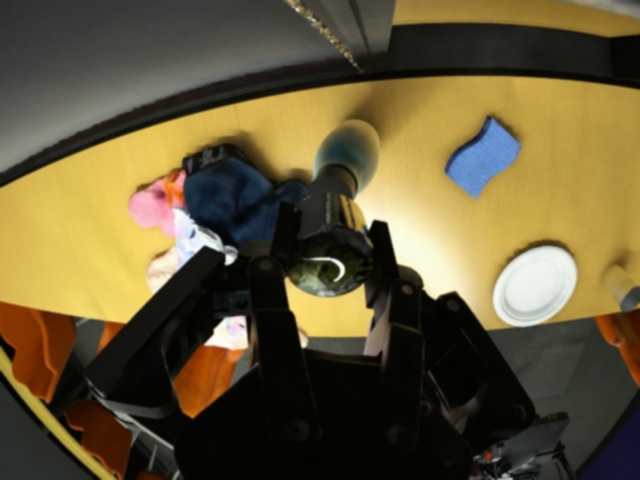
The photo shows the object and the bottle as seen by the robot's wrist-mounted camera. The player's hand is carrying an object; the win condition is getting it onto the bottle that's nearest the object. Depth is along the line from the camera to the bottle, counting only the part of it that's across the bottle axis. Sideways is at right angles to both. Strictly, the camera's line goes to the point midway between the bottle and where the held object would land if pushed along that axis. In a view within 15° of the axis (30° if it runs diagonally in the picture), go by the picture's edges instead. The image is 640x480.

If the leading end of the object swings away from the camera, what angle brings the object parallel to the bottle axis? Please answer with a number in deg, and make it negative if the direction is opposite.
3.2
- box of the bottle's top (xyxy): [306, 175, 352, 220]
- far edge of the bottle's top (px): [320, 218]
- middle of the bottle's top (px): [329, 198]
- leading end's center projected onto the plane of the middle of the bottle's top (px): [343, 185]
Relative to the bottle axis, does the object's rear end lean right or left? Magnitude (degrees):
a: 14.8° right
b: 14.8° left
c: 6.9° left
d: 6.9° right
a
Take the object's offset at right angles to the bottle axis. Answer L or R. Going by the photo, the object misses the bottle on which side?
R
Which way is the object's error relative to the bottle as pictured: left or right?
Right
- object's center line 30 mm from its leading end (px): [330, 266]
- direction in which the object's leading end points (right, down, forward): [-0.05, -0.56, 0.82]
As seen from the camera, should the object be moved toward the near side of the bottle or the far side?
far
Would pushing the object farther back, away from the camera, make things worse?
No
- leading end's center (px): [326, 227]
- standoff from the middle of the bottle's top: 74.4 mm
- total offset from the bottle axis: 14.4 mm
